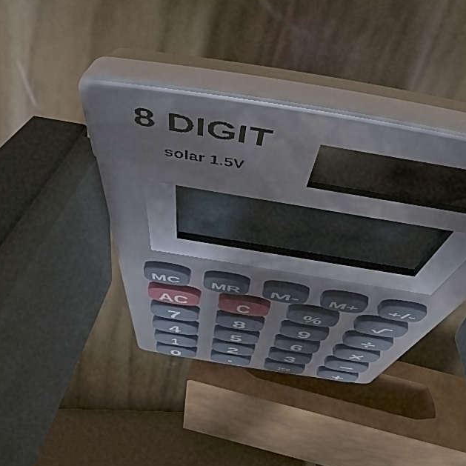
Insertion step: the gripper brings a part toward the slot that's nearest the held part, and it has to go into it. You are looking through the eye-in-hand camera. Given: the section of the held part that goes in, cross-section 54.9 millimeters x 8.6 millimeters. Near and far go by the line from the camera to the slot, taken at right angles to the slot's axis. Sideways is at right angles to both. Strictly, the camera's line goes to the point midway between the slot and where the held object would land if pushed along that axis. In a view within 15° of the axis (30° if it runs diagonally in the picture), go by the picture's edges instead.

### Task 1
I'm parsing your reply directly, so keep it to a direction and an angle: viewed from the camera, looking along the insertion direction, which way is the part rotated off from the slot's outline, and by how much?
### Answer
counterclockwise 6°

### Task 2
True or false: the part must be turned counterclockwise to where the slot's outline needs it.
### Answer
False

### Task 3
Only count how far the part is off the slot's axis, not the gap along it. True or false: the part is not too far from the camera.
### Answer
True

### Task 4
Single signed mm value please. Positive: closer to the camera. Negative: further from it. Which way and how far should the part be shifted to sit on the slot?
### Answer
-16.9

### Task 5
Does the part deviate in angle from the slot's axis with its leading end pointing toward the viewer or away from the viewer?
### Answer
away
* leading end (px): (255, 355)
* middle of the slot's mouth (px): (337, 380)
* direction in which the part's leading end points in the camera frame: [-0.13, 0.63, 0.76]
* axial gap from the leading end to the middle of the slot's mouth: 23.6 mm
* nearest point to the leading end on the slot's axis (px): (361, 345)
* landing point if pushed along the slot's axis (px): (243, 390)
